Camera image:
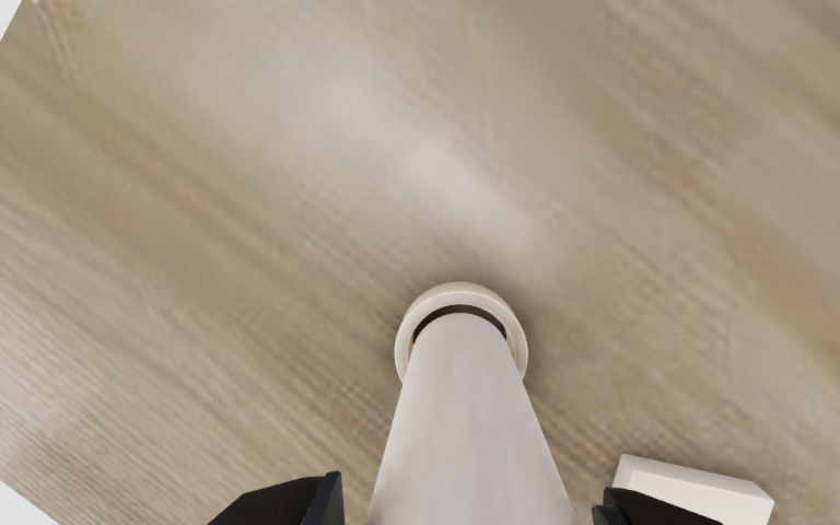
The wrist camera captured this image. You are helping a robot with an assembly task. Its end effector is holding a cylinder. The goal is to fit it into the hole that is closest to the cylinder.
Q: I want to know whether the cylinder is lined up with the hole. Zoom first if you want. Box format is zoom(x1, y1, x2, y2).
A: zoom(300, 205, 620, 525)
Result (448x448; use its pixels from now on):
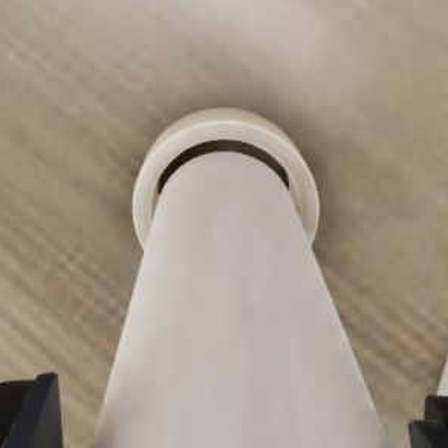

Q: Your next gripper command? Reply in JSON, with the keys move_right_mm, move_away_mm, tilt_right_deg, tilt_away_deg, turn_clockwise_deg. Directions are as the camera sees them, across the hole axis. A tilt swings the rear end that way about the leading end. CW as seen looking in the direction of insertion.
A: {"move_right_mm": 0.1, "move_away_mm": 0.0, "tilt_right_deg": 0, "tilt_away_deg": 0, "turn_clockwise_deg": 0}

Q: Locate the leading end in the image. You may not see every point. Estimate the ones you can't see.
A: (224, 217)

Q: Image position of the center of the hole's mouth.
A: (224, 212)

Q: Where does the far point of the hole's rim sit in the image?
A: (230, 283)

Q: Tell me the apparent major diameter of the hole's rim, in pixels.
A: 151 px

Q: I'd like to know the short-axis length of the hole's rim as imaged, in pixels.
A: 143 px

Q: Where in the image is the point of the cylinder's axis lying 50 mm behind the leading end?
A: (235, 378)

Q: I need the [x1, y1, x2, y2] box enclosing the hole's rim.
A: [150, 139, 300, 282]

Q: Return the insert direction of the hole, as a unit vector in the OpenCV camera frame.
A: [0.07, -0.14, 0.99]

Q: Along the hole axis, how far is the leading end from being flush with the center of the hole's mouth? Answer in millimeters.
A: 2.9 mm

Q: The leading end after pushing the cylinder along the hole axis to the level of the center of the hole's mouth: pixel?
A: (224, 212)
